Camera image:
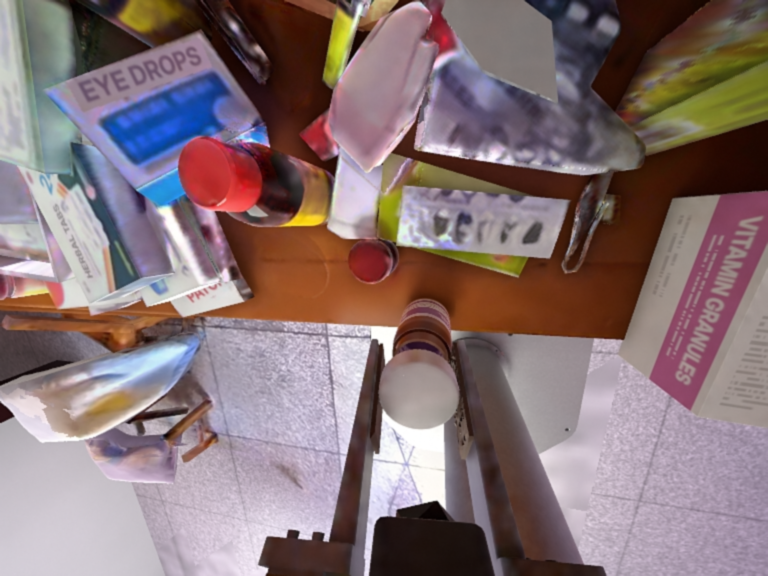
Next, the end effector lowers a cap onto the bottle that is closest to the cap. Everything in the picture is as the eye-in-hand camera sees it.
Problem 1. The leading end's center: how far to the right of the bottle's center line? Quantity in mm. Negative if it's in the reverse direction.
0
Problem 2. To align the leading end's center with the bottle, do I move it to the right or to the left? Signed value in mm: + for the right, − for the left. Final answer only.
0
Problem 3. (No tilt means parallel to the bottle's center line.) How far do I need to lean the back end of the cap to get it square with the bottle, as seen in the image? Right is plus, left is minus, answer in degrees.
-6°
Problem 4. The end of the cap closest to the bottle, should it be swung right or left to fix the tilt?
It should be swung right.
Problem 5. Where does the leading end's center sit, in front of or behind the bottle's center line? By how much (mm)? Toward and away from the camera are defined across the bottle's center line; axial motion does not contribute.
0 mm
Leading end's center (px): (417, 383)
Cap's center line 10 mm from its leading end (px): (418, 396)
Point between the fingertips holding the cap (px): (416, 355)
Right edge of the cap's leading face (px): (455, 387)
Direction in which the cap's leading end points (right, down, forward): [0.09, -0.25, 0.96]
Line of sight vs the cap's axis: 34 degrees
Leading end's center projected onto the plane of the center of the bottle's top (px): (420, 364)
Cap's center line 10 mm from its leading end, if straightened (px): (416, 396)
